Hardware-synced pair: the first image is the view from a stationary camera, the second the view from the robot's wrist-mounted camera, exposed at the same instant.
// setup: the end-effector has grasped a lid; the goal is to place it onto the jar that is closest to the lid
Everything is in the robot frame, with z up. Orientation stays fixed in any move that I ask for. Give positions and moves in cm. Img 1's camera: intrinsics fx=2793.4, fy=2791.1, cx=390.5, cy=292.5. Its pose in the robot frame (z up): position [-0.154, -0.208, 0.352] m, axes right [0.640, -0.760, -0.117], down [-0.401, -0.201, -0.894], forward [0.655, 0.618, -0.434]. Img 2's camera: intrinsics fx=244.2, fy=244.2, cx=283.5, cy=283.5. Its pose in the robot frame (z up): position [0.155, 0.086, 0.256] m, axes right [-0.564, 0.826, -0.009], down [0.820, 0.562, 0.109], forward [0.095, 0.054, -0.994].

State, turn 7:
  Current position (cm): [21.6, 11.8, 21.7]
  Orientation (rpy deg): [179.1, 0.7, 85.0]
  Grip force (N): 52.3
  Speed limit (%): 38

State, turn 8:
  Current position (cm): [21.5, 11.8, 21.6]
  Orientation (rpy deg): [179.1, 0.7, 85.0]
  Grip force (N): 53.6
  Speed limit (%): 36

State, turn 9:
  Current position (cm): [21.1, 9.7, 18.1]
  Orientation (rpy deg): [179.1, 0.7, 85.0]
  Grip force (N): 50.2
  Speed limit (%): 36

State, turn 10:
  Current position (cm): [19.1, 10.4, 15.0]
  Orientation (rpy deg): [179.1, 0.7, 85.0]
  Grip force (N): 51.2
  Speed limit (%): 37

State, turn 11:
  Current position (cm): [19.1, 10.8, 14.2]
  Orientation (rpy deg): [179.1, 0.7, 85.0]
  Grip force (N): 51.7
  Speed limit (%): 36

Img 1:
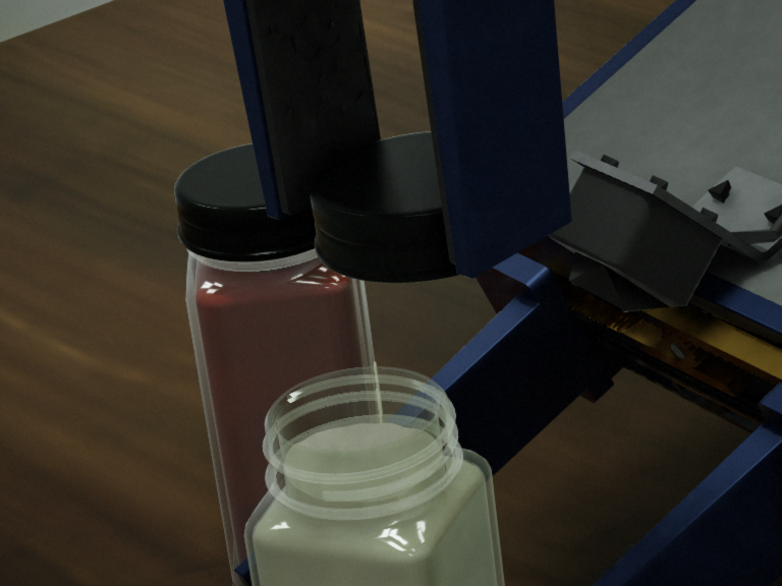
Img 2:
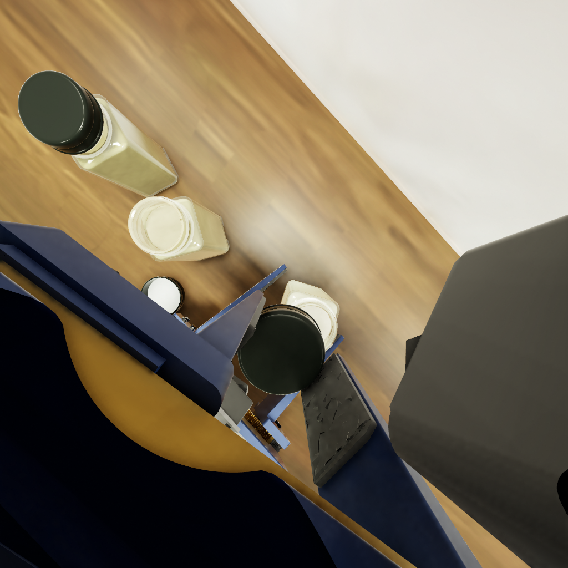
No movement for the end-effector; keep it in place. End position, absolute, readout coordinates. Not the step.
[19.1, 10.8, 14.2]
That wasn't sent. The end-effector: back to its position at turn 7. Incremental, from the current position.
[2.5, 1.0, 7.5]
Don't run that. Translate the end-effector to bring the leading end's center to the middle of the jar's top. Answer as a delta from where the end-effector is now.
[-0.7, 1.7, -3.8]
